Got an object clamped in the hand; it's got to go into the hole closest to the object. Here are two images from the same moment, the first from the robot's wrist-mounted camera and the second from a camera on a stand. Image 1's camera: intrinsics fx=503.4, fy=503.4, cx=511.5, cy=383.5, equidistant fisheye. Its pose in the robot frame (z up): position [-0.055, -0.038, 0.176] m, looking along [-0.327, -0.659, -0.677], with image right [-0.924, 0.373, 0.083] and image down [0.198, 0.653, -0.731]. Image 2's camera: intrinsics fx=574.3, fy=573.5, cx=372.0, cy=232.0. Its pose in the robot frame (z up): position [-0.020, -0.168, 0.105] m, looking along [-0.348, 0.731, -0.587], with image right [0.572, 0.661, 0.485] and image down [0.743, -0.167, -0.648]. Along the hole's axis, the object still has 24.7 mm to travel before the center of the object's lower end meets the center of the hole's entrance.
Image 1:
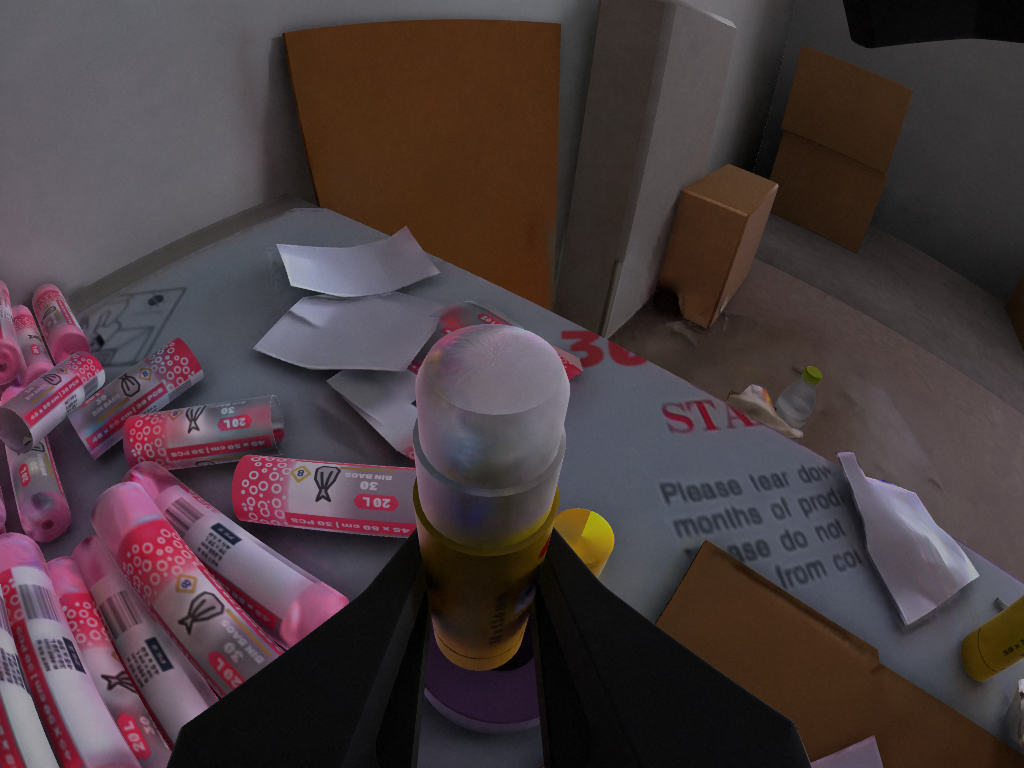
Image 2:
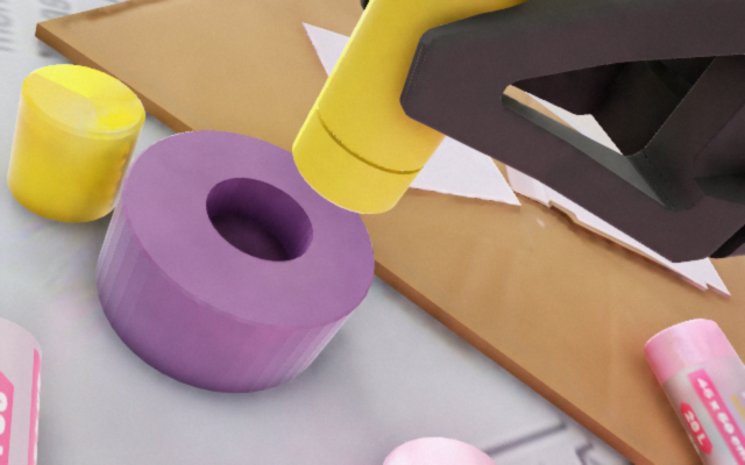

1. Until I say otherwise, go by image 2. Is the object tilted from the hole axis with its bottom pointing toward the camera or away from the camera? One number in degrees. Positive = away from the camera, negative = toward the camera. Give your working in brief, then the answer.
If it were straight, the object would be seen about 57° from end-on
It's seen about 56° from end-on
Its top leans 57 - 56 = 1° toward the camera, so its bottom points away from the camera
So: +1
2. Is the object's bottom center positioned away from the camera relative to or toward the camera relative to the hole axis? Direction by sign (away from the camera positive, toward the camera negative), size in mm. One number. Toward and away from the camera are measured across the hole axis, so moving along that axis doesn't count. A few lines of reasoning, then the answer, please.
Image 2: bottom at [345, 172], hole at [261, 217]
Image 1: bottom at [478, 629], hole at [501, 633]
Let g be the gap along the axis, d the offset away from image 2's camera, and s the offset to the right in image 2
s ≈ 10.8 mm
In image 2 it looks 16.8 mm out along the axis: 0.76 g + 0.65 d - 0.03 s = 16.8
In image 1 it looks -6.4 mm across the axis (right is positive): 0.92 d - 0.38 s = -6.4
Solving: g = 24.7 mm, d = -2.5 mm
So: -2.5
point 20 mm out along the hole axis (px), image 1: [506, 611]
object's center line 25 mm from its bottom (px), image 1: [480, 594]
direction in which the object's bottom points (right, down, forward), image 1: [-0.07, 0.74, 0.67]
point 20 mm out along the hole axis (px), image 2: [296, 156]
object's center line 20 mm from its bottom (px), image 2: [392, 98]
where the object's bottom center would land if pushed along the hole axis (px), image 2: [298, 246]
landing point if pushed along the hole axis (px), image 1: [476, 653]
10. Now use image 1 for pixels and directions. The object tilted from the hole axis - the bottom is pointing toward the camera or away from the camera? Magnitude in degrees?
toward, 1°
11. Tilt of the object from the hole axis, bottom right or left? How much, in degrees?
right, 1°
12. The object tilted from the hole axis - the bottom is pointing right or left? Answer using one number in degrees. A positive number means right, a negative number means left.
+1
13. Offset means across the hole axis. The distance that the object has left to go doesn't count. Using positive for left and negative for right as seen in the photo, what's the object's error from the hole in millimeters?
+6.9 mm
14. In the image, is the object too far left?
Yes
